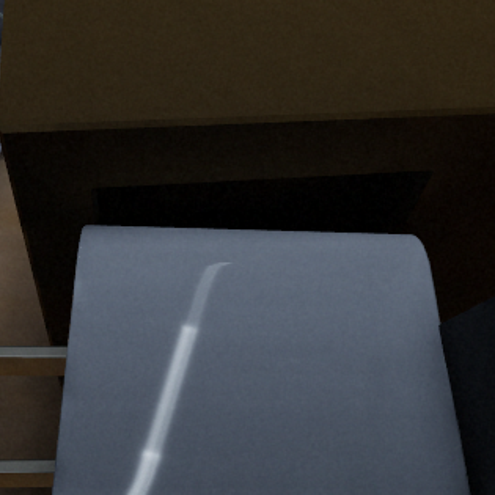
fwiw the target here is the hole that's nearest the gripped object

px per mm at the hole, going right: 7.5
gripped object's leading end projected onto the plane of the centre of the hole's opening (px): (242, 242)
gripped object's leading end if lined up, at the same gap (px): (258, 247)
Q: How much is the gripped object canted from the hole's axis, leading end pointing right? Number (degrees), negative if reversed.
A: 5.3
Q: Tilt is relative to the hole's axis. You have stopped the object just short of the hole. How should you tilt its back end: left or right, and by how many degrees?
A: Right, 5.3°
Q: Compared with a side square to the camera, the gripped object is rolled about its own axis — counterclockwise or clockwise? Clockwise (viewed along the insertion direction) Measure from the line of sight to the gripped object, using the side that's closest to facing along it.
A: clockwise
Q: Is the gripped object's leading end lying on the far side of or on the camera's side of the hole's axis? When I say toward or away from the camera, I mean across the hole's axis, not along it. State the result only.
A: far side
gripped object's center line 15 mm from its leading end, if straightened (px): (258, 365)
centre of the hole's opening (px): (256, 233)
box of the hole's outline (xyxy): [90, 170, 434, 288]
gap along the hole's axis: 2 mm
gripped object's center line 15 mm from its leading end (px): (247, 365)
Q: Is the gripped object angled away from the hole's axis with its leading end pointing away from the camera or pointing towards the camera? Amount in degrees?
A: 1.6 deg away
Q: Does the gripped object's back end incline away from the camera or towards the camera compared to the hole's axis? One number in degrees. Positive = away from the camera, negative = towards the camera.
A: -1.6
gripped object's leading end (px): (244, 256)
